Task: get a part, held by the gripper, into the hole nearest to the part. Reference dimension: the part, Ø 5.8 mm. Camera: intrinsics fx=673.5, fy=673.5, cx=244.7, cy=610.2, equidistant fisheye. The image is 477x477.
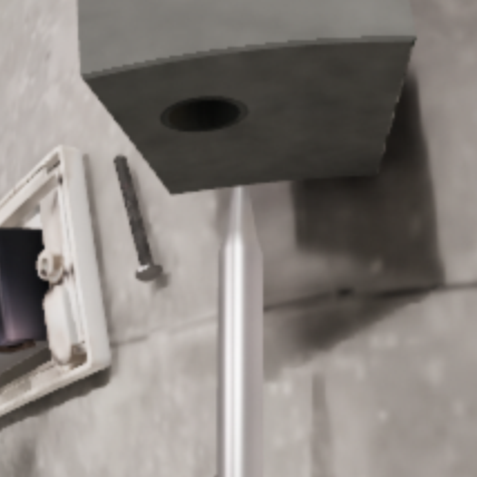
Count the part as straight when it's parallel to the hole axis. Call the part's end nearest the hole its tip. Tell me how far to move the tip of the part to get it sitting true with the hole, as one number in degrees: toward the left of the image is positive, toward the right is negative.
5°
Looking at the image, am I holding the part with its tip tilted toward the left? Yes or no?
No
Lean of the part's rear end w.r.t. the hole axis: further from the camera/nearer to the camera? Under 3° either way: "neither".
Nearer
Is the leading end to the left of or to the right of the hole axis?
Right
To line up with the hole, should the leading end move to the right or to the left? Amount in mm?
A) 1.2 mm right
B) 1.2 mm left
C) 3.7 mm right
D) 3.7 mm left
D
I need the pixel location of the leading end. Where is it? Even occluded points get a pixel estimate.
(240, 190)
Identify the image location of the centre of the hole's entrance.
(204, 115)
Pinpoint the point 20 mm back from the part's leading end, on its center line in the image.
(240, 326)
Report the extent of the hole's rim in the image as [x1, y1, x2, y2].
[168, 100, 240, 128]
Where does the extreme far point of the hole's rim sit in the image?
(206, 128)
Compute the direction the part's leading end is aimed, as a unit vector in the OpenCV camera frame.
[0.00, -0.99, -0.13]
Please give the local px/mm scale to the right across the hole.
7.4
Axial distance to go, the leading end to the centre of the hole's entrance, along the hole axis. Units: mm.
12.2 mm
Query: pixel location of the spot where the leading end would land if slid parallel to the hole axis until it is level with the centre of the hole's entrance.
(231, 112)
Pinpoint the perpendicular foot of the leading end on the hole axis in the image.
(212, 192)
